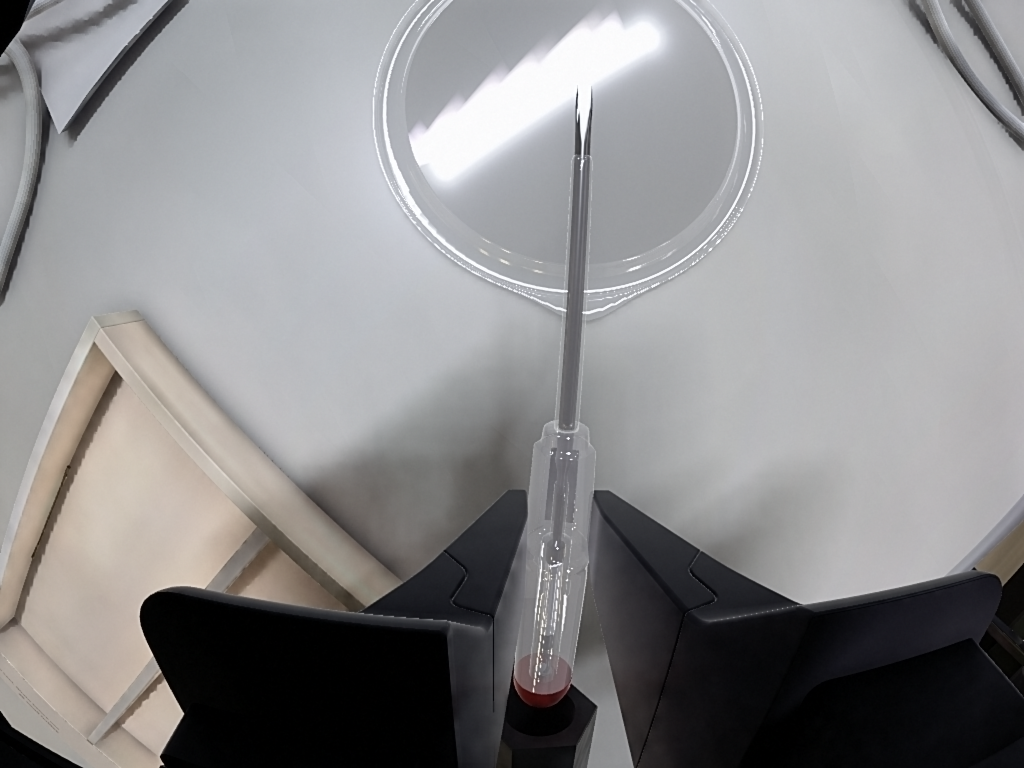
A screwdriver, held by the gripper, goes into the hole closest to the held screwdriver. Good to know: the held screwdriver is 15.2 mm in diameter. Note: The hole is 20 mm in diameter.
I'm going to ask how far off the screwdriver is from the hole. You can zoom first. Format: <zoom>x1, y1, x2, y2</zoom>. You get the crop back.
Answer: <zoom>440, 508, 700, 768</zoom>
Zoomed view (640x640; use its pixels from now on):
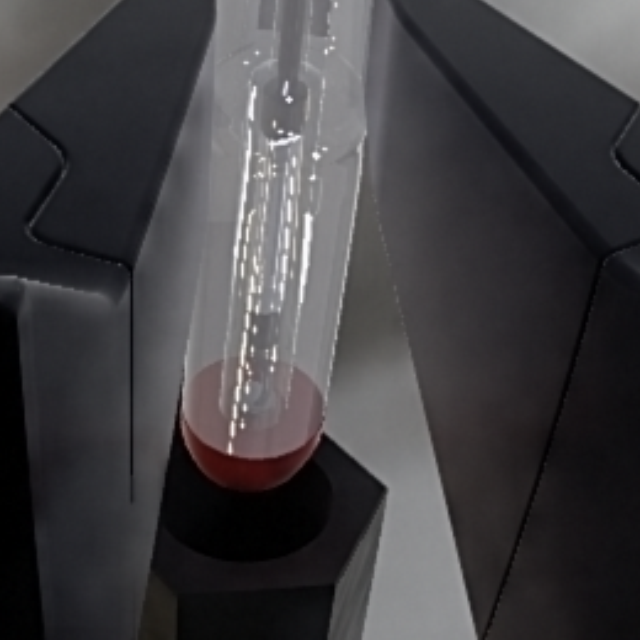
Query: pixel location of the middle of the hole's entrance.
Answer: (243, 496)
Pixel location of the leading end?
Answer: (247, 453)
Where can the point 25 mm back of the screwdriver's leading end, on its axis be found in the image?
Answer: (265, 299)
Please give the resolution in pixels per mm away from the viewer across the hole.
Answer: 6.3
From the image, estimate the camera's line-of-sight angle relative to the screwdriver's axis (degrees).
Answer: 39 deg
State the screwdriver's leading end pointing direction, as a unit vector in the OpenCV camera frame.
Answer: [-0.03, 0.95, 0.30]
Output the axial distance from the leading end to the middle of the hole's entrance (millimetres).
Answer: 7 mm
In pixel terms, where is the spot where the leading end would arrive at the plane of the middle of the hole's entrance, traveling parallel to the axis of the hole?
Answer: (245, 493)
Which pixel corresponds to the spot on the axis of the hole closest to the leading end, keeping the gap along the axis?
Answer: (246, 456)
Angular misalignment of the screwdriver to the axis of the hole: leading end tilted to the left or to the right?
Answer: left
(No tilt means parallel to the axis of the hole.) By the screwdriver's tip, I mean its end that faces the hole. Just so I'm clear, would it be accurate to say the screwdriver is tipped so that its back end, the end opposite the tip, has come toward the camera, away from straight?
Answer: Yes
